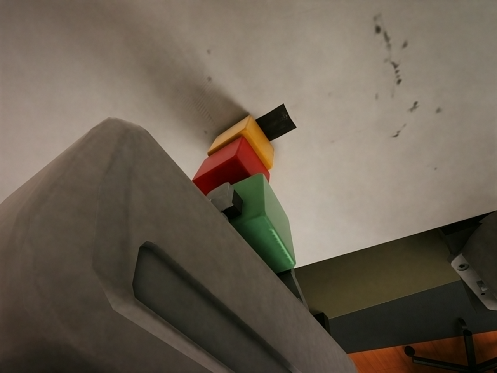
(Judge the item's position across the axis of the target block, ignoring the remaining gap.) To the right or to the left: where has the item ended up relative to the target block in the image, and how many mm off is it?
To the right, 17.5 mm
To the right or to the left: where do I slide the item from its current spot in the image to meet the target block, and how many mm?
To the left, 17.5 mm
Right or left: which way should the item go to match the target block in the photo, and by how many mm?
Left, 17.5 mm
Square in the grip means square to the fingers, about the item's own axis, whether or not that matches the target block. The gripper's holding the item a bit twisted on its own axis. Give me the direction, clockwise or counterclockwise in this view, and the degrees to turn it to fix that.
Counterclockwise, 6.6°
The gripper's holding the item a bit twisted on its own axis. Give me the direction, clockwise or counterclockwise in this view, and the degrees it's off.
Clockwise, 6.6°
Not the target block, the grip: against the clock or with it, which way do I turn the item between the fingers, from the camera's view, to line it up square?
against
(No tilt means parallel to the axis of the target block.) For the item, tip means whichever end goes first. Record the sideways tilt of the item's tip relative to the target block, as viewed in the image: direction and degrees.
Left, 5.5°
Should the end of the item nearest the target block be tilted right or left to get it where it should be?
right
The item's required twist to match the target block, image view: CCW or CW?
CCW
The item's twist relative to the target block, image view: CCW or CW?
CW
